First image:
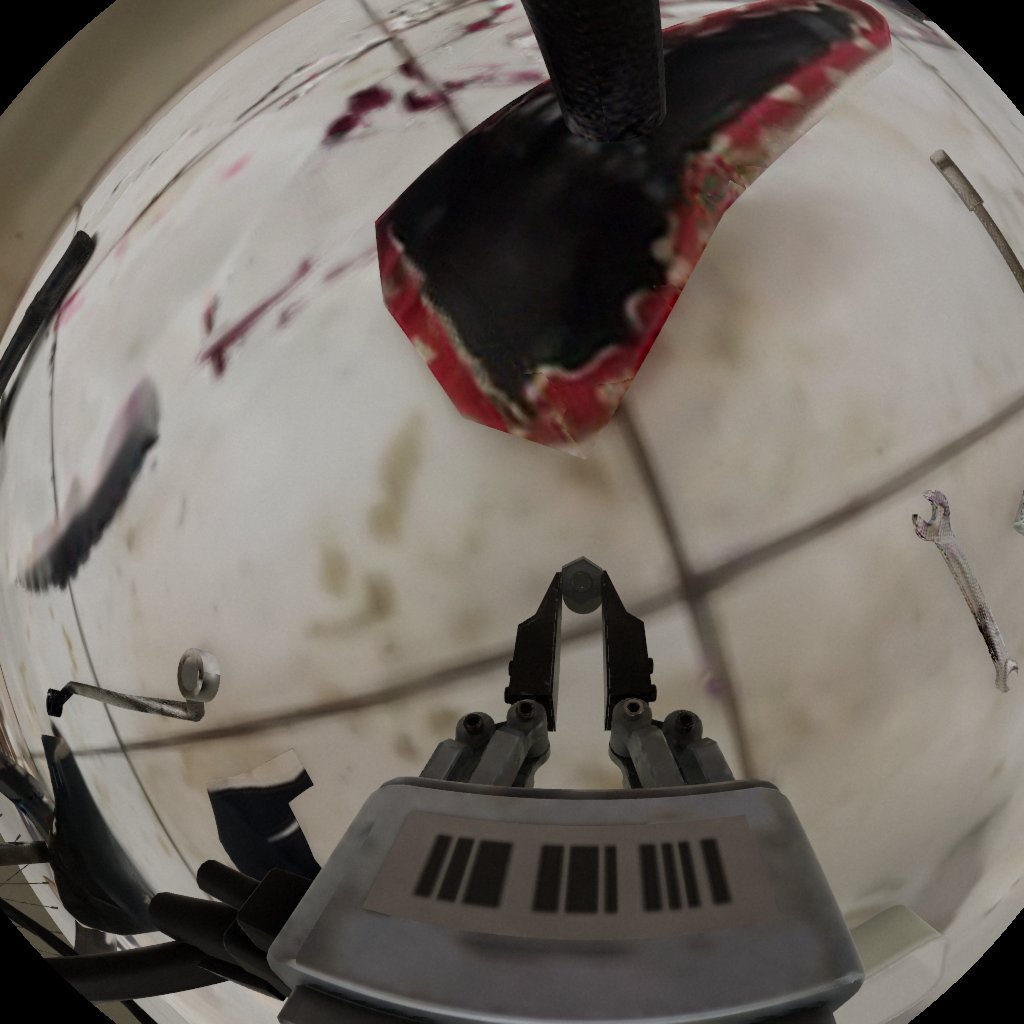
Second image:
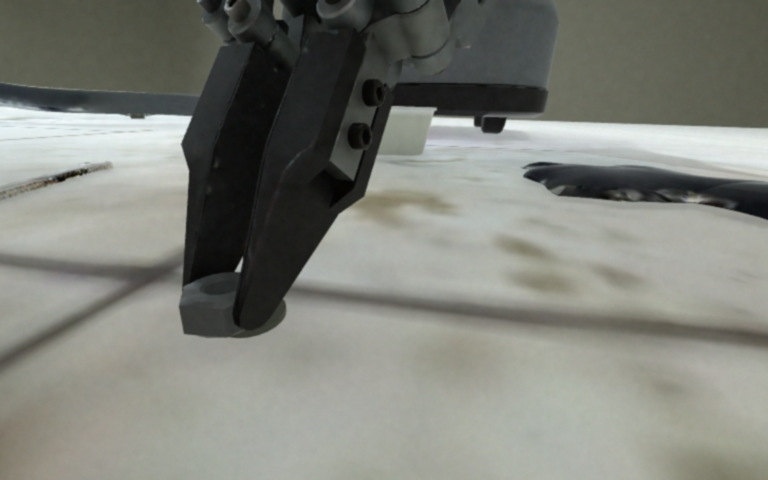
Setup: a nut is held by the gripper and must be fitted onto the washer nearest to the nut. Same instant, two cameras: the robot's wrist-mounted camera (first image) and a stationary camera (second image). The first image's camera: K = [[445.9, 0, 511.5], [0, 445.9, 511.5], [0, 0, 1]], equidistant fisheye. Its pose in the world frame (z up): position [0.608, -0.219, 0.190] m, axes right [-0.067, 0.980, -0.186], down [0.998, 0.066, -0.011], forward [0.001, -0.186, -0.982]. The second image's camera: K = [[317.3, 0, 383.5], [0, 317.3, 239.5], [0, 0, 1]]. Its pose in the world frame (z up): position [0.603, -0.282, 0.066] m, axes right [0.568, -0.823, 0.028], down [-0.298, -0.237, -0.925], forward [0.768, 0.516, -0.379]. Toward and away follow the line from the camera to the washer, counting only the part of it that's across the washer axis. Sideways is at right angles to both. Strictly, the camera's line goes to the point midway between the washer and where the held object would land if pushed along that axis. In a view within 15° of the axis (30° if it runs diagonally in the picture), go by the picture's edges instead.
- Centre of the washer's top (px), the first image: (583, 594)
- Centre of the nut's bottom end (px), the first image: (581, 578)
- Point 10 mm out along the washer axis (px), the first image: (582, 598)
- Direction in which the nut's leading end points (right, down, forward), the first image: [0.16, -0.06, 0.99]
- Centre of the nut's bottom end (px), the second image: (227, 318)
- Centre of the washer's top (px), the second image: (250, 308)
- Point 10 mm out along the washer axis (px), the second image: (244, 271)
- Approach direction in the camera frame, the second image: [-0.03, 0.92, 0.38]
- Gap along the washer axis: 1.3 mm
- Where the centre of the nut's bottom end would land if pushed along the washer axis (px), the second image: (227, 323)
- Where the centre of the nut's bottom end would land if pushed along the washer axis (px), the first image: (581, 577)
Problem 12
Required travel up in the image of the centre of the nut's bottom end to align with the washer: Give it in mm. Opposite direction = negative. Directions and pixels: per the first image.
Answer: -6.3
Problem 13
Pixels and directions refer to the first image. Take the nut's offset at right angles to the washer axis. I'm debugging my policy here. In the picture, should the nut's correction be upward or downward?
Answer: Downward
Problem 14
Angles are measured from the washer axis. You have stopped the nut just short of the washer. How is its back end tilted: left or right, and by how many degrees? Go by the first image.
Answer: Right, 2°
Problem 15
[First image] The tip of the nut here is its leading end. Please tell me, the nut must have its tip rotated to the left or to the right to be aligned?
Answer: To the right.
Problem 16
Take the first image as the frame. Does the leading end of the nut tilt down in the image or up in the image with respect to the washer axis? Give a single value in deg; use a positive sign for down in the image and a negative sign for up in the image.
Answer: -4
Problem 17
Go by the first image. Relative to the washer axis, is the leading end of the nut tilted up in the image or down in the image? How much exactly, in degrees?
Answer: Up, 4°
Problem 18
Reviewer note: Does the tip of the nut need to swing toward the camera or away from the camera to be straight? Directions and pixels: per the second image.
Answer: The tip needs to swing 3° away from the camera.
